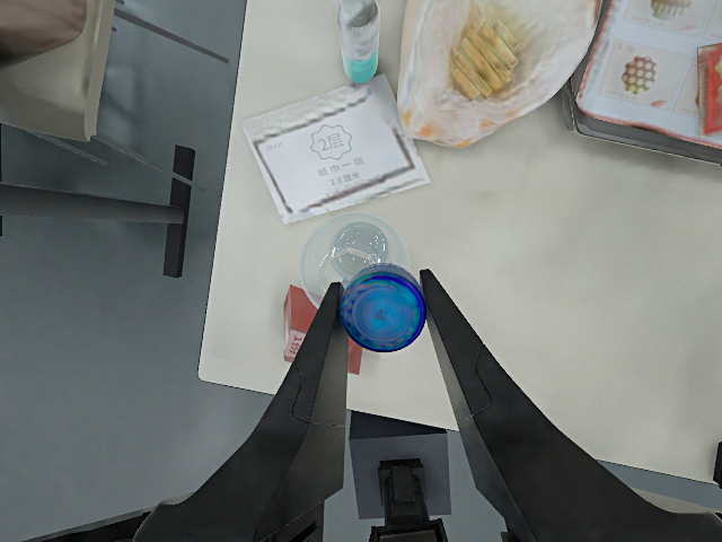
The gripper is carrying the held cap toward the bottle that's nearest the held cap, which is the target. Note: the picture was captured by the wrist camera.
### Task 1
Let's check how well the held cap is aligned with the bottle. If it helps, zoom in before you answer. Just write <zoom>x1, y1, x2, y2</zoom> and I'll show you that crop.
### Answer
<zoom>240, 190, 490, 440</zoom>
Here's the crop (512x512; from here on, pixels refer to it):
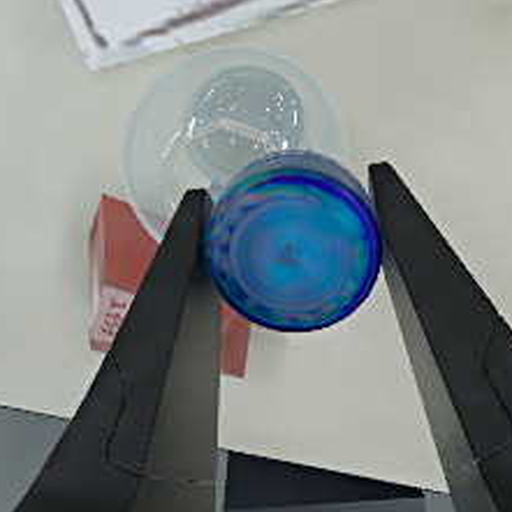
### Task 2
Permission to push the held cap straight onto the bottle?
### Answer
No. Tilt the held cap's tail end 5° to the right and 5° toward the top of the picture, pivoting on its leading end. Shift the held cap 14.8 mm to the left and 7.3 mm toward the top of the picture. Then push it straight on.
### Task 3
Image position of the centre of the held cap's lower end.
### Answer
[293, 225]
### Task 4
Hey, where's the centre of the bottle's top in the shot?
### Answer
[223, 185]
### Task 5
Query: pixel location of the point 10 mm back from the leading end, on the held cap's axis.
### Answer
[292, 244]
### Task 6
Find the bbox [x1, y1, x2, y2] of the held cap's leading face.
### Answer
[216, 149, 374, 296]
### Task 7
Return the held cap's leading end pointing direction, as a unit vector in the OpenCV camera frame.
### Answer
[0.12, -0.25, 0.96]
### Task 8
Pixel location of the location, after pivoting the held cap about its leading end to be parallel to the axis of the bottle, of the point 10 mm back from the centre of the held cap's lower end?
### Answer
[297, 240]
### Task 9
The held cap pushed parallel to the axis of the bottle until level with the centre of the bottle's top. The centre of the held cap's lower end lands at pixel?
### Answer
[292, 218]
